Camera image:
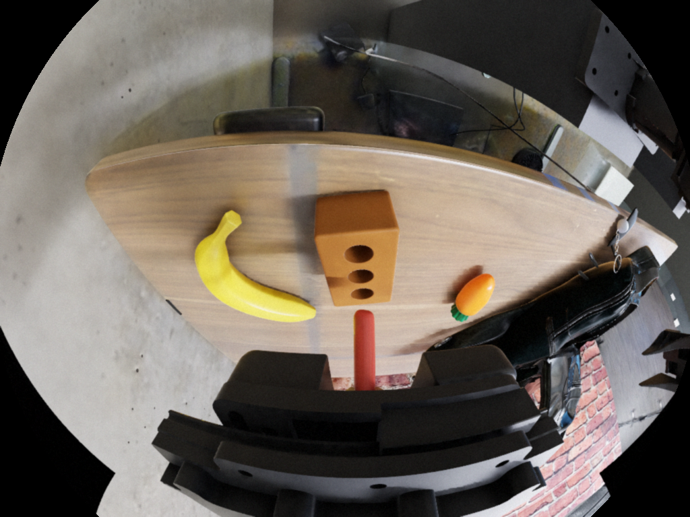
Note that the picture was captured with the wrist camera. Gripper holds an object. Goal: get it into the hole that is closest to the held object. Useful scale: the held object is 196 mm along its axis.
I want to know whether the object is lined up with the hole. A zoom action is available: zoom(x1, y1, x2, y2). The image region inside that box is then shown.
zoom(270, 240, 460, 430)
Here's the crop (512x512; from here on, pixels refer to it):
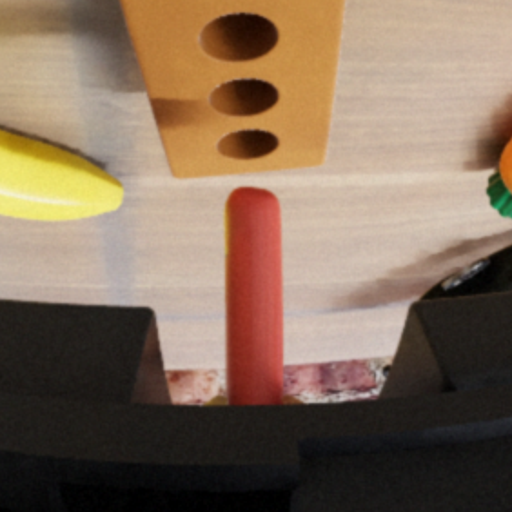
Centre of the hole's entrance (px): (243, 98)
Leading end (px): (251, 191)
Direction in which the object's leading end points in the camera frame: [0.09, -0.78, 0.62]
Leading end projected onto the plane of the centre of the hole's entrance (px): (244, 106)
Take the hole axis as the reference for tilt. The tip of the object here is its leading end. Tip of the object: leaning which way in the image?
Right
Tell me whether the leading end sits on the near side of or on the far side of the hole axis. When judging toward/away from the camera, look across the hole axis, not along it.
Far side
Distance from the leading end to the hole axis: 4.4 mm
